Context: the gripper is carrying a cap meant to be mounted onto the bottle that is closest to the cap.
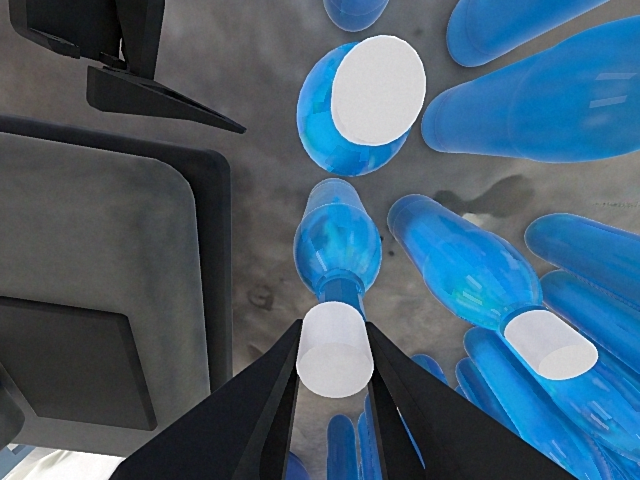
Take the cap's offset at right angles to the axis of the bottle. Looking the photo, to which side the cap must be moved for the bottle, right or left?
Right
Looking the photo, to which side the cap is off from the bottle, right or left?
Left
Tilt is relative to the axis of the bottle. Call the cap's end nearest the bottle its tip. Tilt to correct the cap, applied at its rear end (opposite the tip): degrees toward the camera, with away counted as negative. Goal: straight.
-6°
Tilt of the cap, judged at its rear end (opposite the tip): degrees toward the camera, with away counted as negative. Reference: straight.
6°
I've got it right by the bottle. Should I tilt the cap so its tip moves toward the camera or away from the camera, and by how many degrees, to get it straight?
Tip toward the camera, 6°
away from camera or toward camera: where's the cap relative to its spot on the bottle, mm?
toward camera, 3.2 mm
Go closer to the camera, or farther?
Farther.
